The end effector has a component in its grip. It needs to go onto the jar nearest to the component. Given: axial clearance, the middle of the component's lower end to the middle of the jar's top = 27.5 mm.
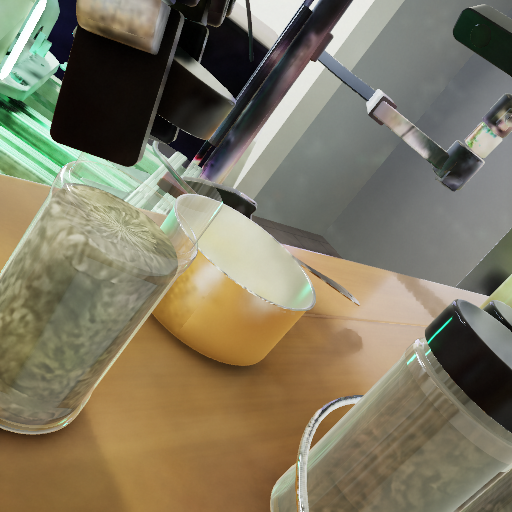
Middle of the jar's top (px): (135, 206)
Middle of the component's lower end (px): (144, 86)
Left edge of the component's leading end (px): (74, 31)
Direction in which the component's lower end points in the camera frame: [-0.63, 0.73, 0.25]
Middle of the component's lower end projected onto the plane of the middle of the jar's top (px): (94, 166)
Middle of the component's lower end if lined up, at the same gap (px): (188, 127)
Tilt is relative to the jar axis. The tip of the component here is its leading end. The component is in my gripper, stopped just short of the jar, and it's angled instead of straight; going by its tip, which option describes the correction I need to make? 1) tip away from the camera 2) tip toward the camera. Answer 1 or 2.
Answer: 1
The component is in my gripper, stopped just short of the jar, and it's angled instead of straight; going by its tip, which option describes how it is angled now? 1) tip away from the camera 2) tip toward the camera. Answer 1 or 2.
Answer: 2
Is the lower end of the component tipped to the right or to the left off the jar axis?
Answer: Left
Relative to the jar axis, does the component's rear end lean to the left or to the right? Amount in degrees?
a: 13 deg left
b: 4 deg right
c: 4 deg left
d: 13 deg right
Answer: b
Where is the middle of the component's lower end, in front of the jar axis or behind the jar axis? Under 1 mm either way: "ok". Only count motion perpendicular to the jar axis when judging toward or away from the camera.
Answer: Behind
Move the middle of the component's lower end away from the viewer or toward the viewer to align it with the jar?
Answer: Toward
